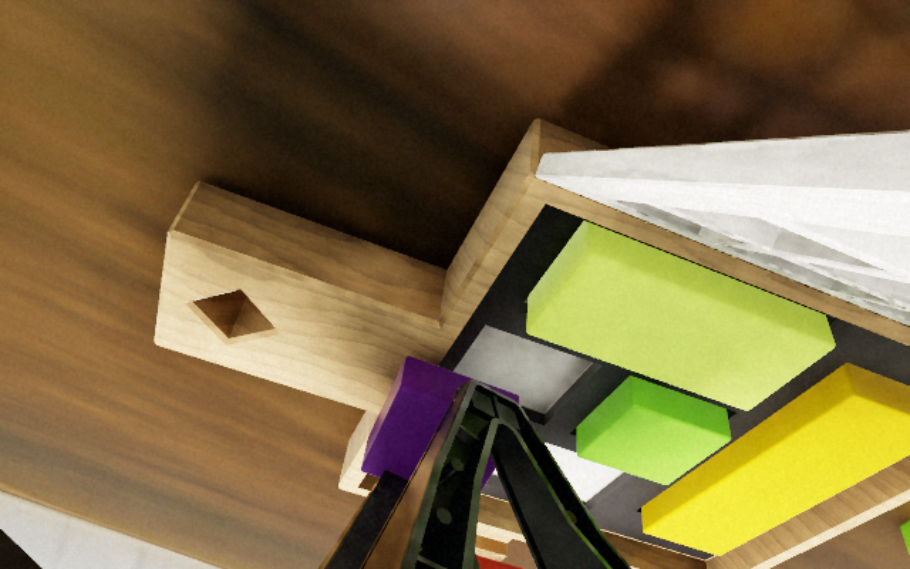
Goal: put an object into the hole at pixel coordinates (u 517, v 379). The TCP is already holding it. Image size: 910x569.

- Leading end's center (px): (441, 416)
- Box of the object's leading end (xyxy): [367, 353, 520, 473]
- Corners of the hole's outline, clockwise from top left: (485, 324), (602, 365), (544, 425), (438, 391)
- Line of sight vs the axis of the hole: 54°
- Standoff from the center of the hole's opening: 0.0135 m
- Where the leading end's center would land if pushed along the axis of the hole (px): (448, 369)
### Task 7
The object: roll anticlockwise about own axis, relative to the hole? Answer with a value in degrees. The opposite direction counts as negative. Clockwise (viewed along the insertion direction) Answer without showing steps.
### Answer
1
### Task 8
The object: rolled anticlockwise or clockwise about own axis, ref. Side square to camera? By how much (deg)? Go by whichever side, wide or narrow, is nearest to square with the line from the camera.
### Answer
17° clockwise
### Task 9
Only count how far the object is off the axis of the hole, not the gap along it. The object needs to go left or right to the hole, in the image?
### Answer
Right
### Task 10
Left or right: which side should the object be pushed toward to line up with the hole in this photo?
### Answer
right
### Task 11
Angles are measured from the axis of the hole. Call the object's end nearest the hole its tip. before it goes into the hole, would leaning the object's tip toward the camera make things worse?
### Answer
no
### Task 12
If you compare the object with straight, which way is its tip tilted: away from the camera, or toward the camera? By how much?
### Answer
Away from the camera, 15 degrees
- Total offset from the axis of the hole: 0.0167 m
